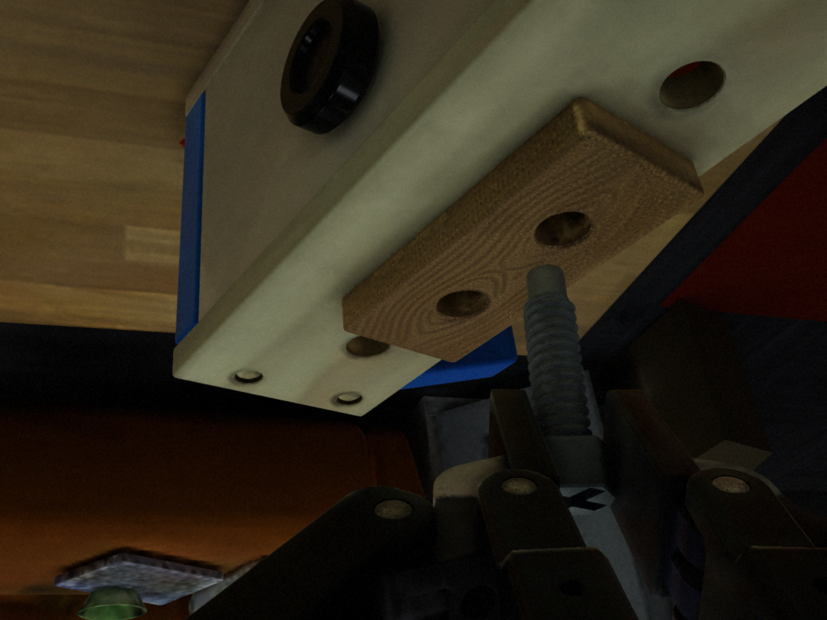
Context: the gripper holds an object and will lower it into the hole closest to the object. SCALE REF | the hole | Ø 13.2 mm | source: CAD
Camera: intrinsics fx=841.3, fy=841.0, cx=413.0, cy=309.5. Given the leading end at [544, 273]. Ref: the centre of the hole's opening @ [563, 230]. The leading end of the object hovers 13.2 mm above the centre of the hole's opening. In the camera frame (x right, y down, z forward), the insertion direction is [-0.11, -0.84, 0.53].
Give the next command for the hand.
Swing the object's tail end 5.3° right, pivoting on its leading end. Shift the object 6 mm right and 4 mm farther from the camera. Then slide it straight in.

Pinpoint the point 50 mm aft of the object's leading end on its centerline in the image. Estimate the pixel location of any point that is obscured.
[569, 490]

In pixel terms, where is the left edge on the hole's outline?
[535, 237]

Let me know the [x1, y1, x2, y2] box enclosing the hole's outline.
[535, 212, 591, 247]

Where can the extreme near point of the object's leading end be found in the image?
[542, 263]

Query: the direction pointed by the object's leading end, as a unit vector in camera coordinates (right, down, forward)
[-0.01, -0.85, 0.53]

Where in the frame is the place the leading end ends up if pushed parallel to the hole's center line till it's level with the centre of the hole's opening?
[534, 226]

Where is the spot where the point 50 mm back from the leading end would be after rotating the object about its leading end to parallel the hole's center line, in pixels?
[594, 489]

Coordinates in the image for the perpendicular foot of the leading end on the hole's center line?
[575, 277]
